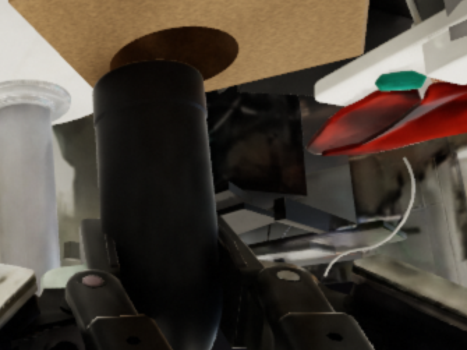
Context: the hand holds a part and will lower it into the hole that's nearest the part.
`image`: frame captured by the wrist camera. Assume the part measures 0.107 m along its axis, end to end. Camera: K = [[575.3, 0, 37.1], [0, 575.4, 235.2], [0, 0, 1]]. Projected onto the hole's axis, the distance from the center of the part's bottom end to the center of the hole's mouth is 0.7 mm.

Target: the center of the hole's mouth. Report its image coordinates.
[172, 61]
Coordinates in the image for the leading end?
[146, 83]
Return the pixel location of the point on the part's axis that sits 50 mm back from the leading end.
[159, 253]
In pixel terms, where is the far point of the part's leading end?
[149, 105]
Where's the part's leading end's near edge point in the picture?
[142, 57]
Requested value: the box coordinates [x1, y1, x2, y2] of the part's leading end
[92, 56, 202, 106]
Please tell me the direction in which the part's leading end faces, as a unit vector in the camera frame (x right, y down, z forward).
[-0.03, -0.98, 0.19]
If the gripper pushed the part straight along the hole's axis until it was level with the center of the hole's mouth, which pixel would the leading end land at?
[146, 81]
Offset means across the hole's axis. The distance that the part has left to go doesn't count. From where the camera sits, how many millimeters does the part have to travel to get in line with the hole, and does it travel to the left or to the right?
7.7 mm, to the right
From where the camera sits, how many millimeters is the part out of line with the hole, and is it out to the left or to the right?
7.7 mm, to the left
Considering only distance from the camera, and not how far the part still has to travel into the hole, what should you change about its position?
Move it closer to the camera
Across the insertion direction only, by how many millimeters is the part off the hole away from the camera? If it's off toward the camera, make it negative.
+9.5 mm
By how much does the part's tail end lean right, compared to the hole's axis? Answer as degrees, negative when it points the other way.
-1
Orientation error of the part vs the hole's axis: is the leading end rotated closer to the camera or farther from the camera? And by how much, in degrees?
0°
